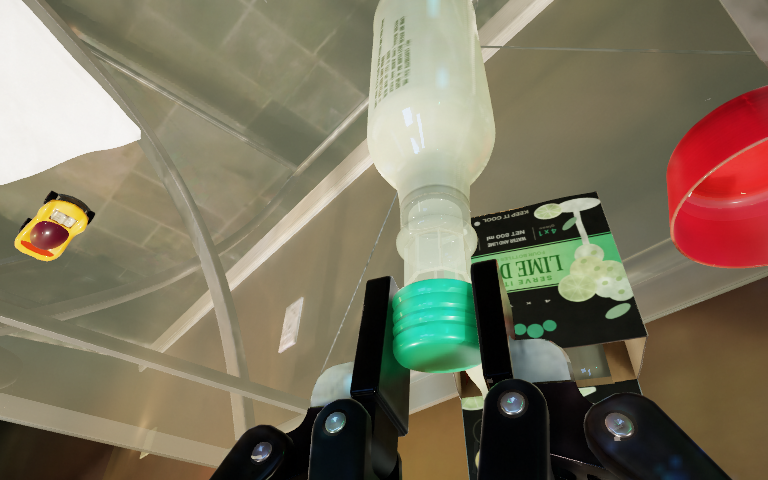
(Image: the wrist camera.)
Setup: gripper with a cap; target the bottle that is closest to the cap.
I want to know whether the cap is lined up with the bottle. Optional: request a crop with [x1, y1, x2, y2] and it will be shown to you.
[330, 190, 510, 370]
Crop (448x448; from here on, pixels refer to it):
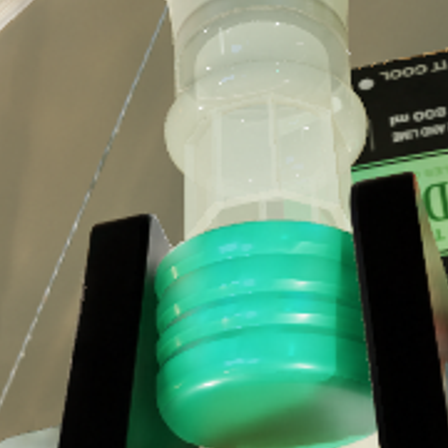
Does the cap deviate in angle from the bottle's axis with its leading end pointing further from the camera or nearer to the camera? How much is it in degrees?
Nearer, 7°
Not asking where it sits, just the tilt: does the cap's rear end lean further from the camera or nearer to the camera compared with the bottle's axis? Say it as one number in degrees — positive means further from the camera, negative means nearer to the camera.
7
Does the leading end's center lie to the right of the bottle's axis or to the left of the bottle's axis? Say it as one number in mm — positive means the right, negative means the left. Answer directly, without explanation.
-0.4
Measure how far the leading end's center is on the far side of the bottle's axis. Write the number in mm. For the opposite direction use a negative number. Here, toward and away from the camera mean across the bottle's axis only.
-4.4
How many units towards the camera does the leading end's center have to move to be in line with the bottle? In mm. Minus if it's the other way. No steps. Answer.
-4.4
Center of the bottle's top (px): (271, 240)
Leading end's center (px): (268, 270)
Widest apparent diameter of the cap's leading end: 230 px
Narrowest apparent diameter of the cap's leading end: 102 px
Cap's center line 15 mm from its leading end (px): (276, 398)
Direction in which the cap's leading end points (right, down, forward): [0.00, -0.84, 0.54]
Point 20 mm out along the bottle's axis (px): (279, 393)
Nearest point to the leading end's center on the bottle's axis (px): (273, 291)
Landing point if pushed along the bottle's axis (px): (266, 218)
